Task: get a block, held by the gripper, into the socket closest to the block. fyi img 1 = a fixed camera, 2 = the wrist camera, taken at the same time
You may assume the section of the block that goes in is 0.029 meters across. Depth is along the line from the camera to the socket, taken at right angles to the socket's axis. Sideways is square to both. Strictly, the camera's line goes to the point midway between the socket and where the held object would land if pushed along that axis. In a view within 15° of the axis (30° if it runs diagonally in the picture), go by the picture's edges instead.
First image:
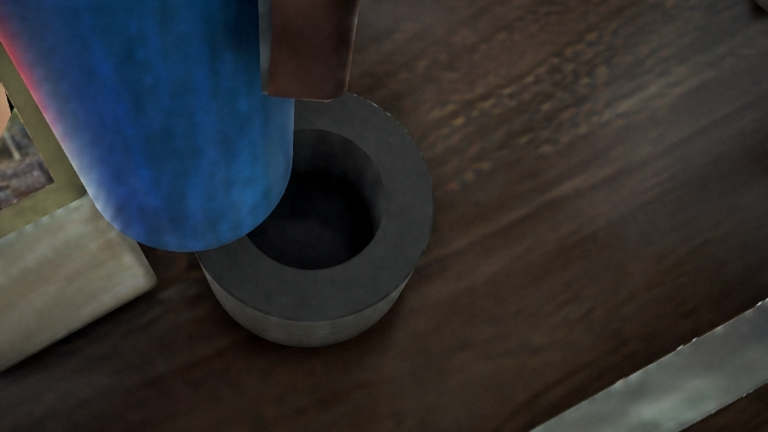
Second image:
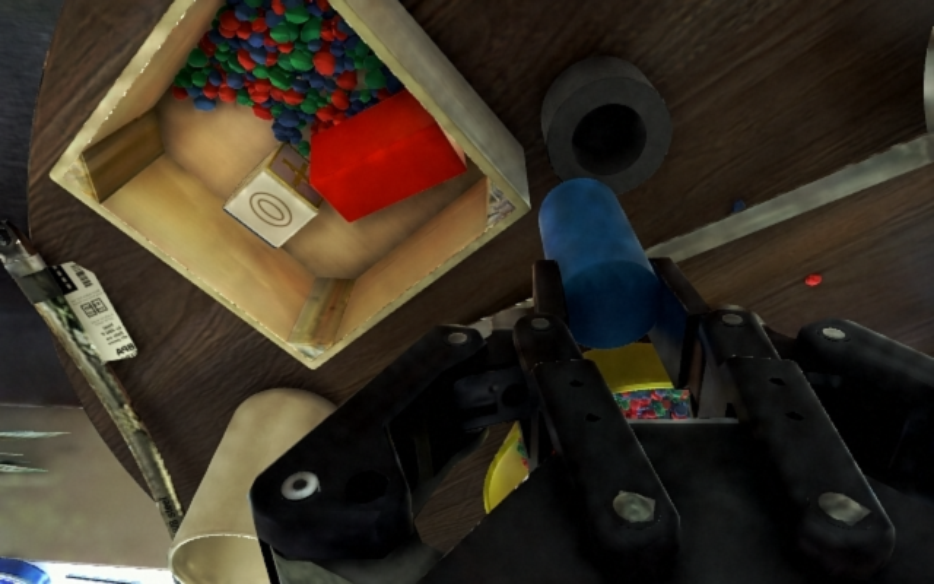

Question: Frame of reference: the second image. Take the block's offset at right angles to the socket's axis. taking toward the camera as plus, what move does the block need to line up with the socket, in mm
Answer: +4.4 mm
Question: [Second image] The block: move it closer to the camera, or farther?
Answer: Closer
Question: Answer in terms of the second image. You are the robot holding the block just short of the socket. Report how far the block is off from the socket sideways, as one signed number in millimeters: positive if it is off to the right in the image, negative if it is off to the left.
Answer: -19.6 mm
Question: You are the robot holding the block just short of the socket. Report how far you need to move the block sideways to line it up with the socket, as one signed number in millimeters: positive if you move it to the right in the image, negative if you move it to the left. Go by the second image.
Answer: +19.6 mm
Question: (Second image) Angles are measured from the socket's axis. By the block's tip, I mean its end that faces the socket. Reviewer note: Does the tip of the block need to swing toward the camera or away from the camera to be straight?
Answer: The tip needs to swing 3° toward the camera.
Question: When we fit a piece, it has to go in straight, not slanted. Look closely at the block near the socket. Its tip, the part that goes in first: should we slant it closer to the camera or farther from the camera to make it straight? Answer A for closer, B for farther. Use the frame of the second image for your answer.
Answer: A
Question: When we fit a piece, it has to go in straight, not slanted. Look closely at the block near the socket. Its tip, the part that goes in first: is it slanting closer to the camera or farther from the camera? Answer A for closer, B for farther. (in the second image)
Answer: B
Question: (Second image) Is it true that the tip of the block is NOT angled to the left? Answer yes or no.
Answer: no
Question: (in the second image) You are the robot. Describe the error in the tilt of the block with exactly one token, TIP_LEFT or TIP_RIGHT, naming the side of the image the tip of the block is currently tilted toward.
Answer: TIP_LEFT
